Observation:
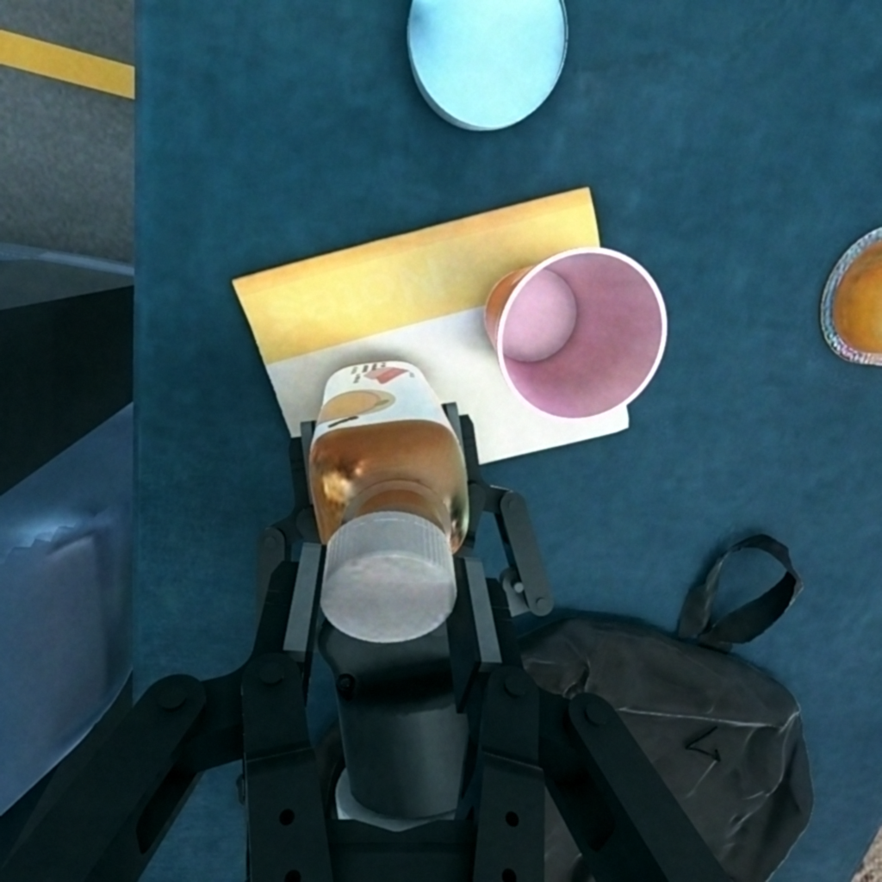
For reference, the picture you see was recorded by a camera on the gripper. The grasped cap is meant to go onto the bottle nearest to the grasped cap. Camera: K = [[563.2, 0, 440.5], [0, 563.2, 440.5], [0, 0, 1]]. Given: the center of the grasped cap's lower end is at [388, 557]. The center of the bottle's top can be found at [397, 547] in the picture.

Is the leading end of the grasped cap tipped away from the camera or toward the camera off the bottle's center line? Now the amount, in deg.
15.3° toward

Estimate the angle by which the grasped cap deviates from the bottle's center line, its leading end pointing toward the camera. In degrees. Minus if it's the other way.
+15.3

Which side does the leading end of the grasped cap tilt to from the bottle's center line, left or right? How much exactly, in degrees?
5.2° right

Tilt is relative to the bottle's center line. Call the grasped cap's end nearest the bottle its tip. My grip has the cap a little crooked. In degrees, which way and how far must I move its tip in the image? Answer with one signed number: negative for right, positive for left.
5.2°

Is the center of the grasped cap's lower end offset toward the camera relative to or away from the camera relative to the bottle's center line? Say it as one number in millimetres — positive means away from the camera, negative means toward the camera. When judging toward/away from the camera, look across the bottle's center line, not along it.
-3

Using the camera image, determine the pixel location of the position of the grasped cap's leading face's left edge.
[325, 563]

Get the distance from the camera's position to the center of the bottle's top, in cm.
18.7 cm

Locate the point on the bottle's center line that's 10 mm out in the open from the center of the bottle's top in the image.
[400, 563]

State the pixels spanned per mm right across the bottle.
3.1

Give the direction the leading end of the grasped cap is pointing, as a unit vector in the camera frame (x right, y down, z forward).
[-0.07, -0.57, 0.82]

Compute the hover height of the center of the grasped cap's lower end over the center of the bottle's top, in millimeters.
10

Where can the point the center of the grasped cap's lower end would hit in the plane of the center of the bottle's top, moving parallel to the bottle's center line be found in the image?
[387, 541]

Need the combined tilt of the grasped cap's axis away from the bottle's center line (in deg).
16.1
